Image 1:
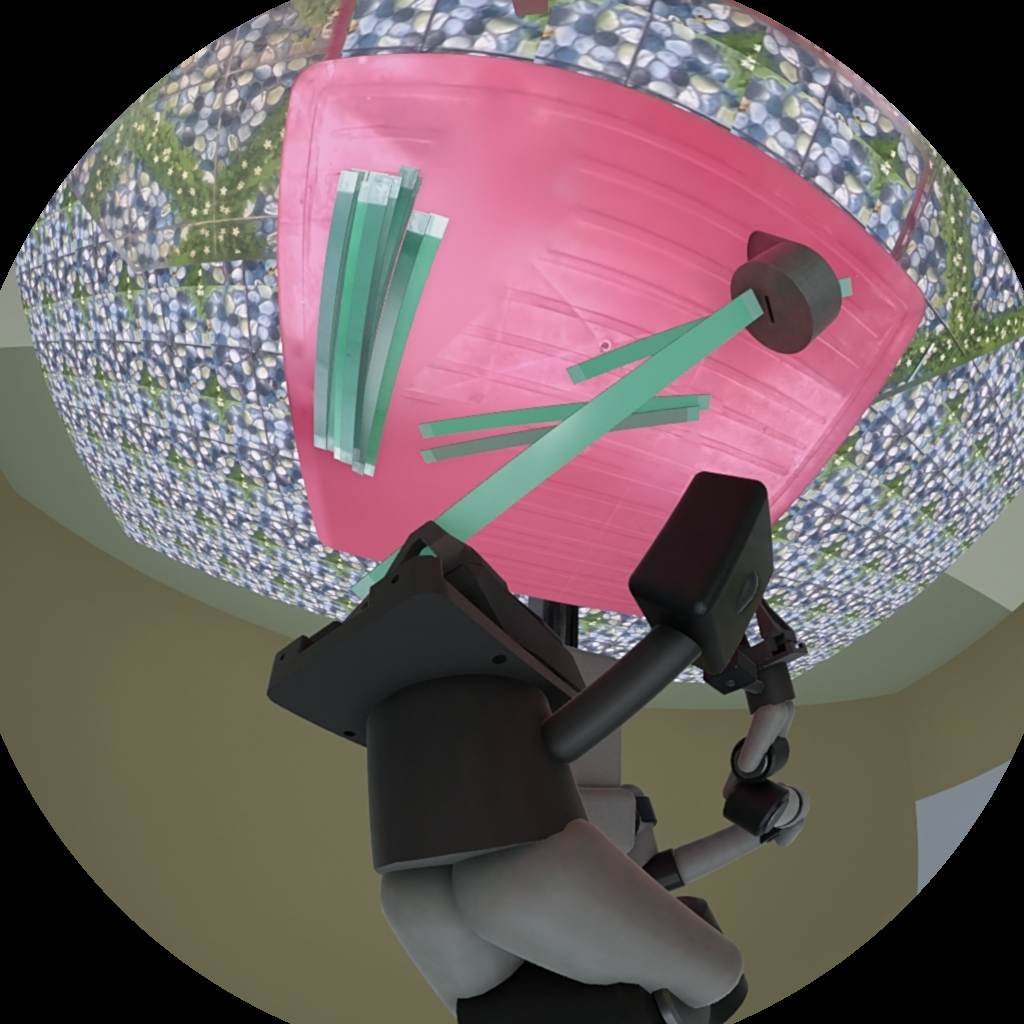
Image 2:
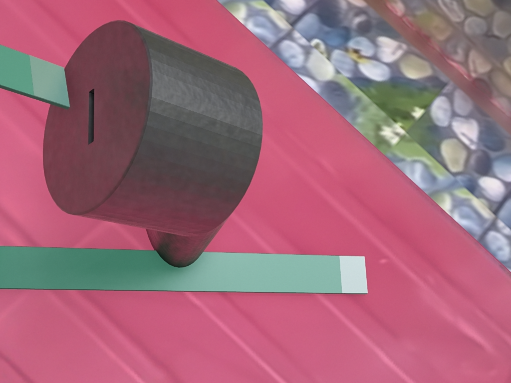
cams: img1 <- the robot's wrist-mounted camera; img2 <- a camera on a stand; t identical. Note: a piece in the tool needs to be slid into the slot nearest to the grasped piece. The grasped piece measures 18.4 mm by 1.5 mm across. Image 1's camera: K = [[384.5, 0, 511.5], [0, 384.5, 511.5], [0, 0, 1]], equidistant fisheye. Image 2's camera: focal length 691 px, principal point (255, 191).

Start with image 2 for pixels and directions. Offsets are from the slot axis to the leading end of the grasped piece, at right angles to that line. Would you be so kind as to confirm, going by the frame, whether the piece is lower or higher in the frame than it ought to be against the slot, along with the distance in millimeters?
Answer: Higher, 6.6 mm
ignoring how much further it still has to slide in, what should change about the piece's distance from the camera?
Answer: make it closer
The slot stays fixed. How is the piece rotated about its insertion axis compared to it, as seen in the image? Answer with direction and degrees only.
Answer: counterclockwise 16 degrees
